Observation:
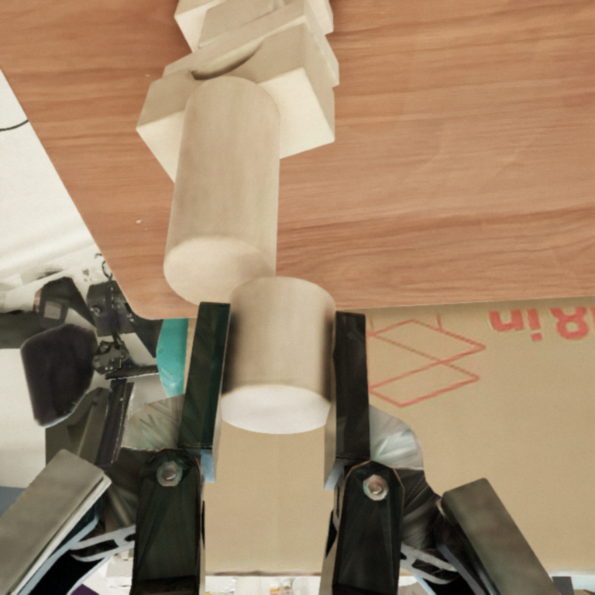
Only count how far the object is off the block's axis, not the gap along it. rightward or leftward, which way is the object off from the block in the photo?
rightward

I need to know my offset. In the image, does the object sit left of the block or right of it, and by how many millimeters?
Right of it, 17.6 mm

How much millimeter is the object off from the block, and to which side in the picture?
17.6 mm to the right

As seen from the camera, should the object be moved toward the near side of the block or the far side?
far

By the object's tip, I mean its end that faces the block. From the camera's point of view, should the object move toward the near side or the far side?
Toward the far side.

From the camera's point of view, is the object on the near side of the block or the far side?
The near side.

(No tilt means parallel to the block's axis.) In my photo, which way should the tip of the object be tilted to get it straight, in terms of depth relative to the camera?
Away from the camera

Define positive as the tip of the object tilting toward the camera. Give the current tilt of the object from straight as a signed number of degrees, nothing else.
5

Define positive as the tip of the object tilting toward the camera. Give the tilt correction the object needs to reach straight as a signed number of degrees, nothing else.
-5
